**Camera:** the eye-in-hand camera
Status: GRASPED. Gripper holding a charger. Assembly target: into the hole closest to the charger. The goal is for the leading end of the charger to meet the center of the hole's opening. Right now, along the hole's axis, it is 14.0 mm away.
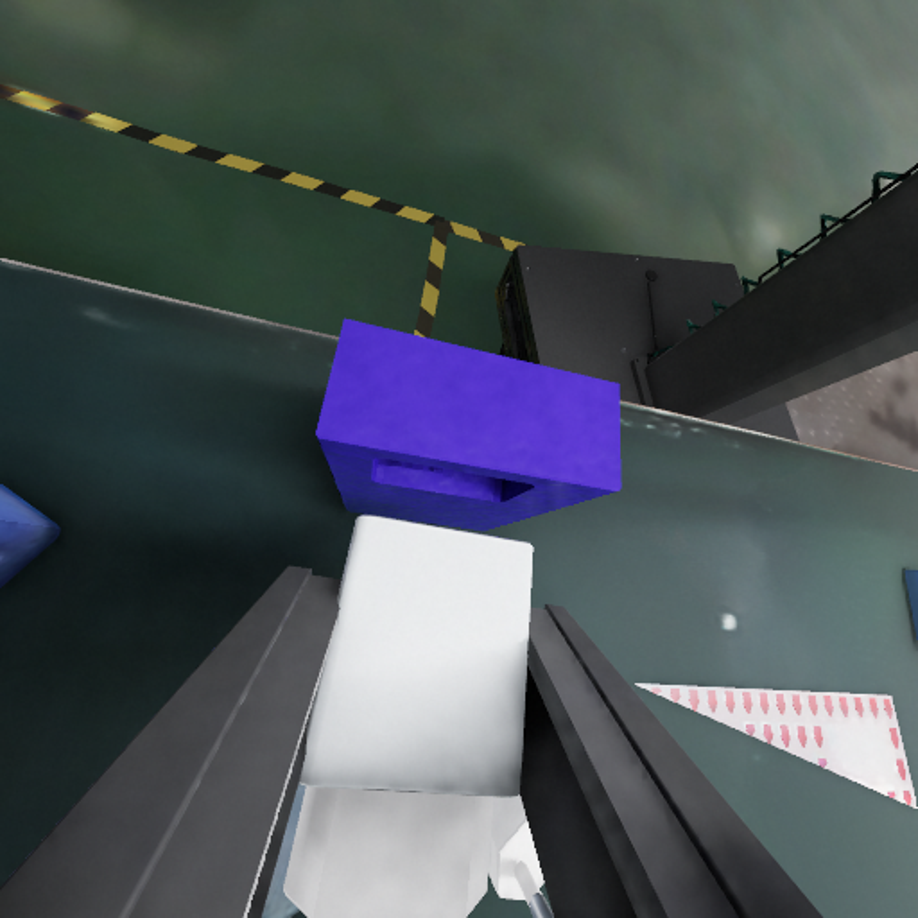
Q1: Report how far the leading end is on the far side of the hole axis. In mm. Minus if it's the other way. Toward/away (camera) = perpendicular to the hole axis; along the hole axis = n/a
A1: -4

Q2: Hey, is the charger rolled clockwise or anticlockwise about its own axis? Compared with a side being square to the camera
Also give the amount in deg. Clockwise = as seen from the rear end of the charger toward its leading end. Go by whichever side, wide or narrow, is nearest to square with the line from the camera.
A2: clockwise, 9°

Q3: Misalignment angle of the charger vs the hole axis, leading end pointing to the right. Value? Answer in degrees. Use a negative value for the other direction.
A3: 1

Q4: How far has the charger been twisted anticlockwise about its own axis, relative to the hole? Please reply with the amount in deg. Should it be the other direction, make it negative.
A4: 1

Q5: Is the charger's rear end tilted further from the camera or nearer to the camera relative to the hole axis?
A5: nearer
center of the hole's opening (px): [448, 483]
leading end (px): [440, 537]
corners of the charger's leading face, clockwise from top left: [356, 511], [538, 543], [499, 555], [359, 532]
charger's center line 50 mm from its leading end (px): [399, 813]
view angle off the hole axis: 77°
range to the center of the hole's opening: 9.4 cm
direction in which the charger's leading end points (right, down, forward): [0.13, -0.92, 0.38]
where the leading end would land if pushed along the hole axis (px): [447, 479]
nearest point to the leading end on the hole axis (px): [440, 539]
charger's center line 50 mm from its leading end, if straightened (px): [406, 801]
